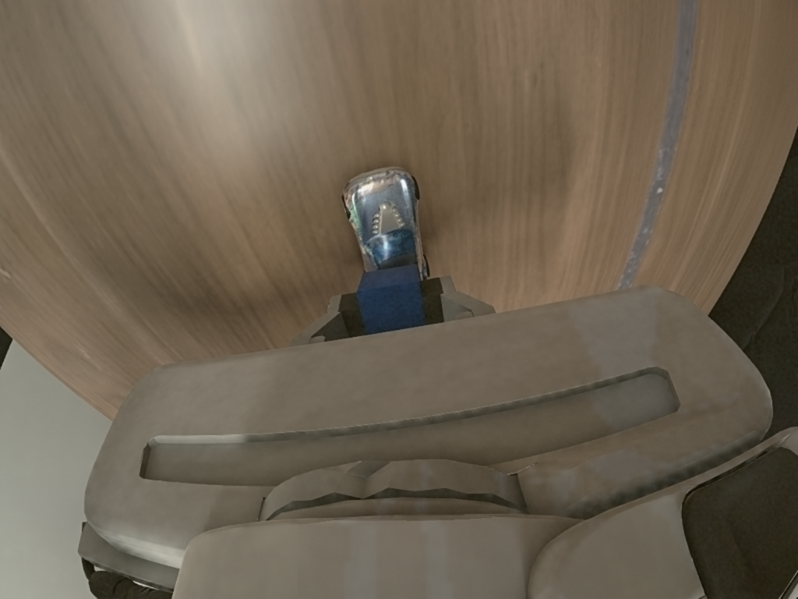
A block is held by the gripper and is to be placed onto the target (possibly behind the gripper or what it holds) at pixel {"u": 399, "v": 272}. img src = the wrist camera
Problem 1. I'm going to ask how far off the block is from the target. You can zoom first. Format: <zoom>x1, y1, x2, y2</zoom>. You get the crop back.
<zoom>320, 210, 450, 340</zoom>
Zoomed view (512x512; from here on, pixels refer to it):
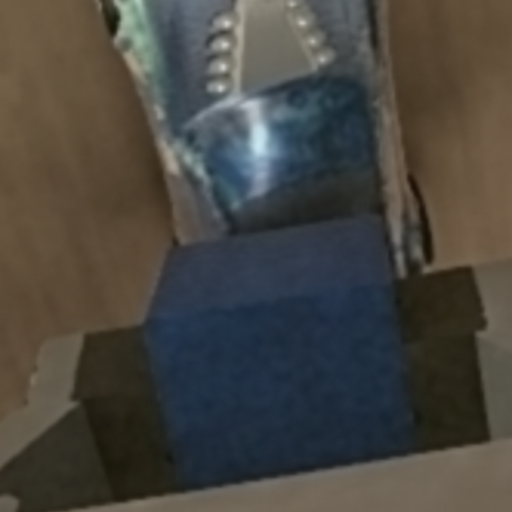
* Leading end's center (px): (291, 329)
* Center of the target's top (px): (314, 244)
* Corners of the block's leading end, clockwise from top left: (165, 246), (381, 211), (412, 408), (207, 439)
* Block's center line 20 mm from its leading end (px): (287, 397)
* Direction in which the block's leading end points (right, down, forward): [0.01, -0.37, 0.93]
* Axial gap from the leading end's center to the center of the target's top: 10 mm
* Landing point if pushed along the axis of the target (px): (271, 274)

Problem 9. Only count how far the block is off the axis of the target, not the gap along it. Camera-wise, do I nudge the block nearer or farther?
nearer

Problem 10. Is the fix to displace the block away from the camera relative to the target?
No

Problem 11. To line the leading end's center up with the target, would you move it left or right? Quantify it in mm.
Right, 6 mm

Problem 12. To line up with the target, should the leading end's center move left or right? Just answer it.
Right

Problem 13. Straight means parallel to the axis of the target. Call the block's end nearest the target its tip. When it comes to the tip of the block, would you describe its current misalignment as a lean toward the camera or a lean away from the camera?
Away

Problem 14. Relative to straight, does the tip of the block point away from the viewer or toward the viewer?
away

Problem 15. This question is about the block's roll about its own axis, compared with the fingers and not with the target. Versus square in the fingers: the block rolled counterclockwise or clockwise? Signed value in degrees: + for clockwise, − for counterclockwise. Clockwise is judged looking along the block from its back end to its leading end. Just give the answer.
1

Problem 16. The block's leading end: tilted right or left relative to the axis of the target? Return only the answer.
Right

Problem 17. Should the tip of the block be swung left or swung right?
It should be swung left.
